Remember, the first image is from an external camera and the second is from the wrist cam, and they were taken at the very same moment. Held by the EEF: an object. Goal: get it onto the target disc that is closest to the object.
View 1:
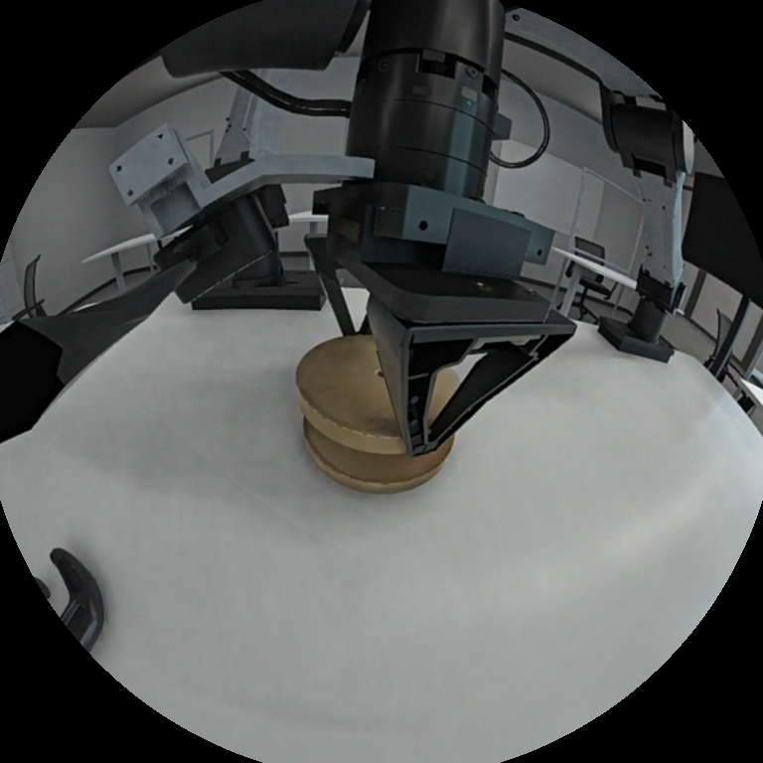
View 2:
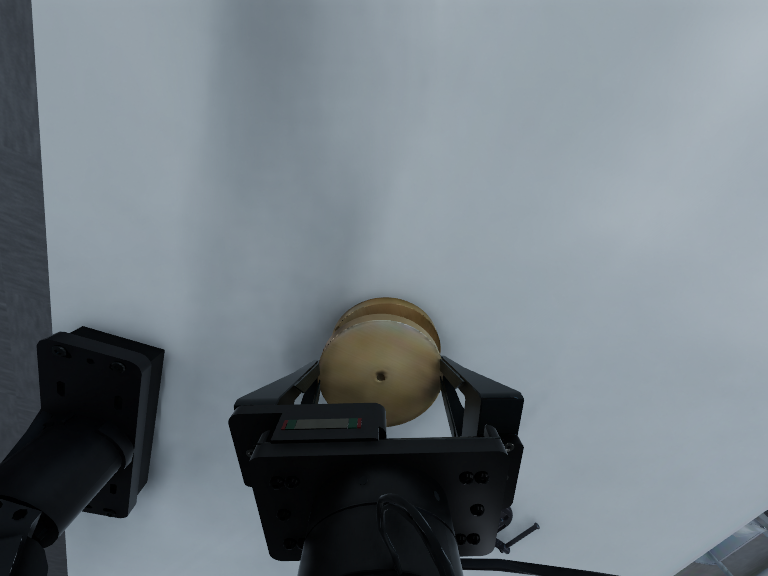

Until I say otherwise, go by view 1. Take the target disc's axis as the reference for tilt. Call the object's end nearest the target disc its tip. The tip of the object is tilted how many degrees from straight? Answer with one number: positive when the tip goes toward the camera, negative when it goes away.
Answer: +2°

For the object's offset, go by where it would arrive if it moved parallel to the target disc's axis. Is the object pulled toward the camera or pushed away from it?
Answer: pushed

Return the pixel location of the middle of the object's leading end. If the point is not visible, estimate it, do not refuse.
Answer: (379, 389)

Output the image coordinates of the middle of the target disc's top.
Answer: (380, 417)

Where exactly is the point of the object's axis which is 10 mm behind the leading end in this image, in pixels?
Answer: (381, 375)

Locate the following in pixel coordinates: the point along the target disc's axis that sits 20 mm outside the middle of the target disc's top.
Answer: (383, 391)

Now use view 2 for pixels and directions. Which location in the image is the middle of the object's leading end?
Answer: (380, 368)

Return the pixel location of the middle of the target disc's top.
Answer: (385, 353)

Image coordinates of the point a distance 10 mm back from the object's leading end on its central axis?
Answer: (380, 376)

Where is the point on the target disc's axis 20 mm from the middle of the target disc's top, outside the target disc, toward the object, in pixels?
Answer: (385, 369)

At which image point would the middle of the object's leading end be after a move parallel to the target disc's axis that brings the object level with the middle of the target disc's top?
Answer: (380, 354)

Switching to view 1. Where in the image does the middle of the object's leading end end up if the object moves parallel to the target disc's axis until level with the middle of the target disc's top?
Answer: (377, 412)

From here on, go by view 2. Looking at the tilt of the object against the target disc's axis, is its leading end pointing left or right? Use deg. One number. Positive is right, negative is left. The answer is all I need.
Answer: 0

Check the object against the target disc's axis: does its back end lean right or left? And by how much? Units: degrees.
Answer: 0 deg
